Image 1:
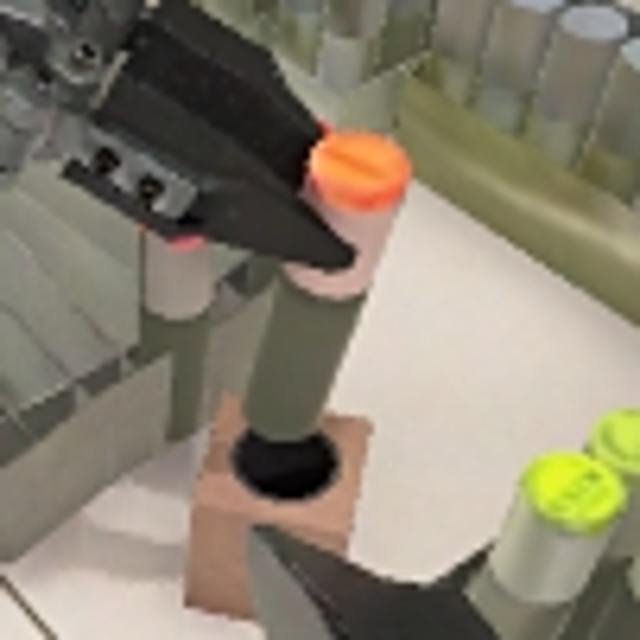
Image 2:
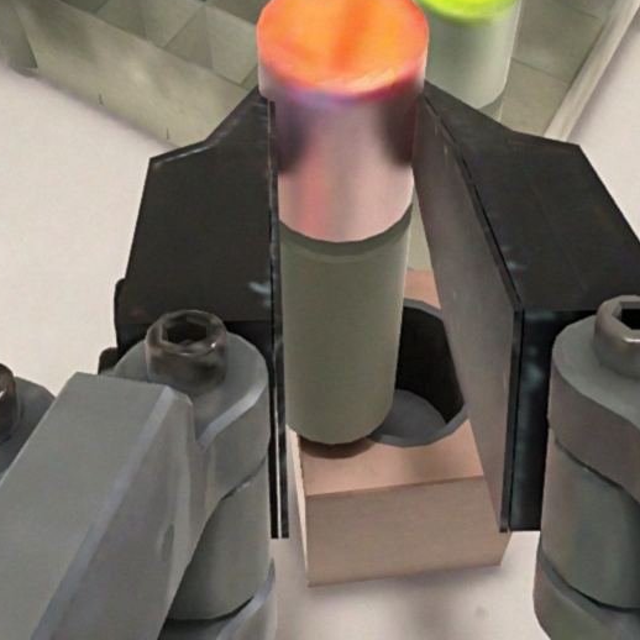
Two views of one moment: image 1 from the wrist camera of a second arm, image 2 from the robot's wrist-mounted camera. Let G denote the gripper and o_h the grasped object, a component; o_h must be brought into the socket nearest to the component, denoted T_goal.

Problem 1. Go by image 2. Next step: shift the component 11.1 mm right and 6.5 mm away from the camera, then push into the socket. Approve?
No. Tilt the component's upper end 6° toward the camera, pivoting on its lower end. Then make that move, and guide it straight in.
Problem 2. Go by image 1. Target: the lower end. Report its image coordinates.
[279, 413]
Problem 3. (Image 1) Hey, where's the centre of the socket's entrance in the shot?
[285, 460]
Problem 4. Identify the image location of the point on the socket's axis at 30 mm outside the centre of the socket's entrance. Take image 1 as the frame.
[299, 374]
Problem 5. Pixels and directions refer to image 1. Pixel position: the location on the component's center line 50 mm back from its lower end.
[327, 266]
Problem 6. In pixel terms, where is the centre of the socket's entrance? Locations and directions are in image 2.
[400, 368]
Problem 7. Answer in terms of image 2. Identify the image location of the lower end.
[331, 392]
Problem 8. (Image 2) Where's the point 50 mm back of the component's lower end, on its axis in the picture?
[337, 186]
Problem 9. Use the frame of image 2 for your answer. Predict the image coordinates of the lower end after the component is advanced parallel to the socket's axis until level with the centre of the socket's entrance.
[331, 399]
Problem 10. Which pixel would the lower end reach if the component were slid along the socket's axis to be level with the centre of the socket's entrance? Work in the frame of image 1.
[278, 420]
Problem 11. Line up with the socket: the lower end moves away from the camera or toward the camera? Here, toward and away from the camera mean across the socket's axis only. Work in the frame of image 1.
Toward
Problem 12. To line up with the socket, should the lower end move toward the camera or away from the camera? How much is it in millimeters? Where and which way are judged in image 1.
Toward, 12.4 mm
